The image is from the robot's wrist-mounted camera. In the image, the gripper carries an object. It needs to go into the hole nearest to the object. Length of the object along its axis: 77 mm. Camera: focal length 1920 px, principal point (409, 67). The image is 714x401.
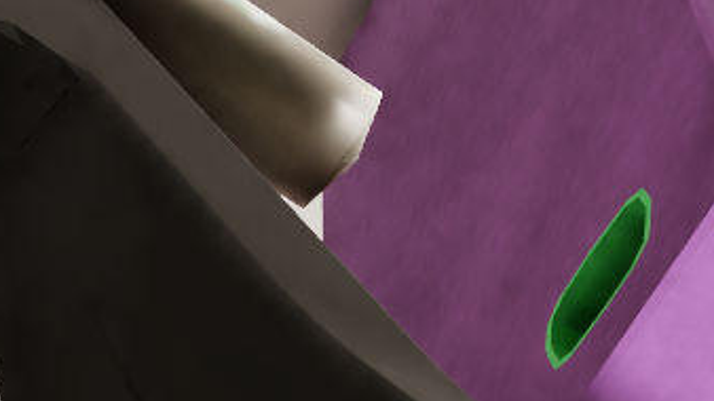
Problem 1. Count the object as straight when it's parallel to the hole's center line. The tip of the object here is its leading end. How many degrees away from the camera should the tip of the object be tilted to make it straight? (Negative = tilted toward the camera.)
8°
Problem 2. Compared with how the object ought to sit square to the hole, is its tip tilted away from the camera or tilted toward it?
Toward it
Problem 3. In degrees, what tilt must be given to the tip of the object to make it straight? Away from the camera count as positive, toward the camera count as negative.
+8°
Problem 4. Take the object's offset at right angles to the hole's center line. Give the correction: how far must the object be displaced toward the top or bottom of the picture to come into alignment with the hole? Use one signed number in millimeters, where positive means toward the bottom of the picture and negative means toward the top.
+0.9 mm
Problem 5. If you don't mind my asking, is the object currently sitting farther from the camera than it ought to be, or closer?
closer
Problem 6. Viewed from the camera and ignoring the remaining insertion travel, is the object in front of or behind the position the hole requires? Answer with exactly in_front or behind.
in_front
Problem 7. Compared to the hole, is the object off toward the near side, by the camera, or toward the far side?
Toward the near side, 0.7 mm.
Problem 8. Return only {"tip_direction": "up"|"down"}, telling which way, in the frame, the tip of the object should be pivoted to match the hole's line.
{"tip_direction": "up"}
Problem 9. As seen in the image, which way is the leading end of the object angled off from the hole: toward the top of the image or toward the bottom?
bottom
